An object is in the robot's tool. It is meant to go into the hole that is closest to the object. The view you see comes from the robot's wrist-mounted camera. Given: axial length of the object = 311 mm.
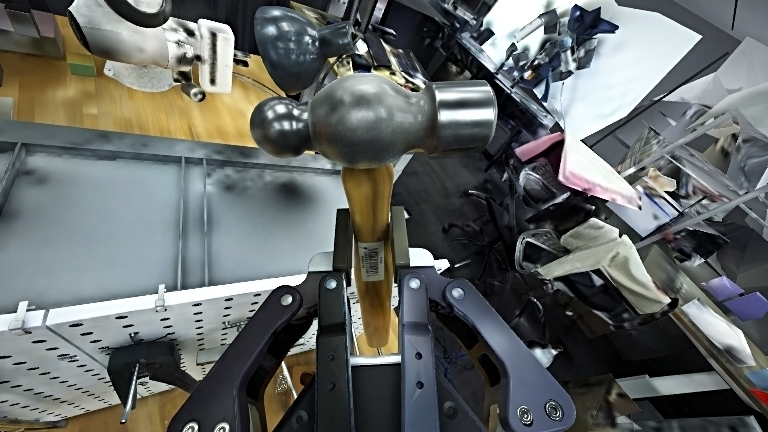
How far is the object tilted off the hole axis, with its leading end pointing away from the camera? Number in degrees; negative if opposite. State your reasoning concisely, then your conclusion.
Leading end at (377, 338)
50 mm back along its center line: (376, 326)
If it were straight, that would be at (396, 327)
The difference has a component of 15.0 px closer to the camera
At about 0.8 px/mm, that's 15.0 / 0.8 = 18.8 mm
Its rear end leans asin(18.8 / 50) = 22° that way, so its leading end points farther from the camera
=> 22
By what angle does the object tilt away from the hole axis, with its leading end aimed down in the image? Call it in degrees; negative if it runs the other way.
13
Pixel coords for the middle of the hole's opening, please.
(308, 378)
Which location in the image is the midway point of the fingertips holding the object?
(371, 220)
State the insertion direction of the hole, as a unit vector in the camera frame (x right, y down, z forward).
[-0.44, 0.57, 0.69]
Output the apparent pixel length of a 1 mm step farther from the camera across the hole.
0.5
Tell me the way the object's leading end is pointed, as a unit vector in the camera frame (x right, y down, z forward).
[0.00, 0.63, 0.78]
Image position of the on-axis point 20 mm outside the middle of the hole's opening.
(311, 376)
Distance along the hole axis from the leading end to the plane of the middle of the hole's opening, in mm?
Hard to tell at this size: about 261 to 328 mm. A closer look would settle it.
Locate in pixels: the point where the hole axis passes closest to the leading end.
(373, 337)
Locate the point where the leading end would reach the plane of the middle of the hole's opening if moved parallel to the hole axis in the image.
(311, 378)
